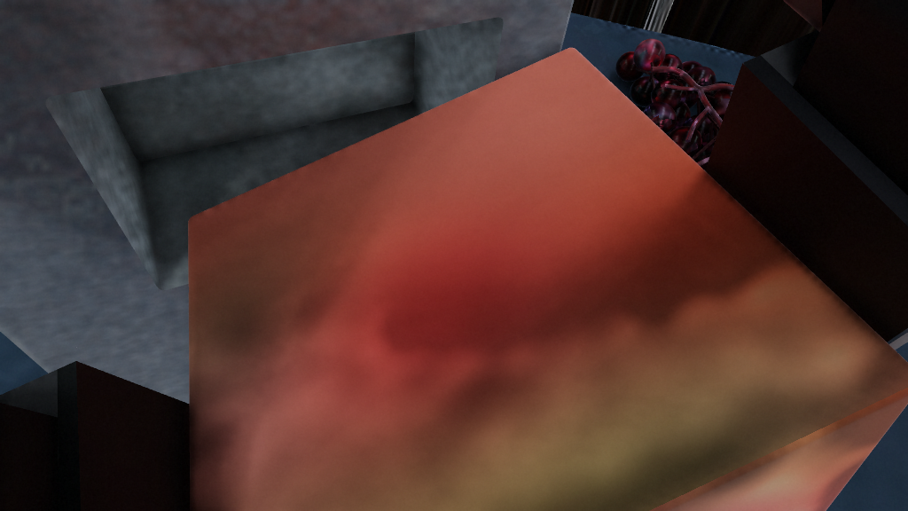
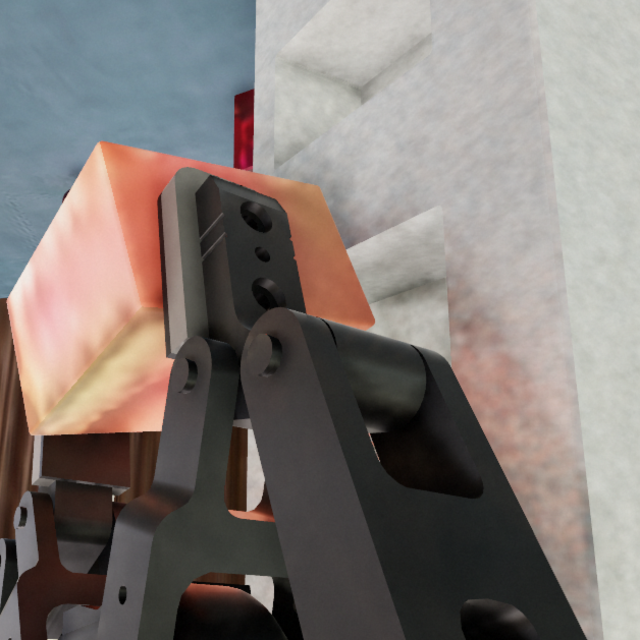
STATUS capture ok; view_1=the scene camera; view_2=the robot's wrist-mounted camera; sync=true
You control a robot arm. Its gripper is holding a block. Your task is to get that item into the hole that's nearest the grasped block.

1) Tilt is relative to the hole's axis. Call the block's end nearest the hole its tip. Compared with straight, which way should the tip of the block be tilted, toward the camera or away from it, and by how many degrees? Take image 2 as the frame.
Toward the camera, 9°
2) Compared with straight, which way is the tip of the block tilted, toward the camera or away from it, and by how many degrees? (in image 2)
Away from the camera, 9°
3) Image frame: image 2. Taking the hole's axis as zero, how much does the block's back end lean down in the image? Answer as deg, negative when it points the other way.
6
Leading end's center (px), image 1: (420, 216)
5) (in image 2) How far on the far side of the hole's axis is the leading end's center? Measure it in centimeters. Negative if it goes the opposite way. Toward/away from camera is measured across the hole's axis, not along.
1.30
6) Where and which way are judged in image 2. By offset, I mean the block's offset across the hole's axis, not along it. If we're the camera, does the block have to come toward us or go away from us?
toward us
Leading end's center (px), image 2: (270, 316)
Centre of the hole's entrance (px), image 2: (344, 329)
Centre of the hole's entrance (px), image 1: (319, 164)
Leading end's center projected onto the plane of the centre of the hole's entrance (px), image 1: (392, 164)
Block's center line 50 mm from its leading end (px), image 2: (88, 308)
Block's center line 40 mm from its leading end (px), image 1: (518, 436)
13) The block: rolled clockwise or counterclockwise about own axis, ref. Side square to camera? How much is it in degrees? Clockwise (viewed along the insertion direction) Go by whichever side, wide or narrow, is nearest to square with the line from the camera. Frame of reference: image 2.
Counterclockwise, 32°
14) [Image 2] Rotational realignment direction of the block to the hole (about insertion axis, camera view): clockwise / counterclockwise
clockwise
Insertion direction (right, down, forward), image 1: [-0.41, -0.74, 0.53]
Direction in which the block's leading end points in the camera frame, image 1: [-0.31, -0.66, 0.68]
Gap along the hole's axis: 1.28 cm
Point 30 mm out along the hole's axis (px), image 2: (236, 308)
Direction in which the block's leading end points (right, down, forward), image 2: [0.85, 0.02, 0.52]
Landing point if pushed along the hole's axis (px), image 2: (312, 325)
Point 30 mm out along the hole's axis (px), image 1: (384, 313)
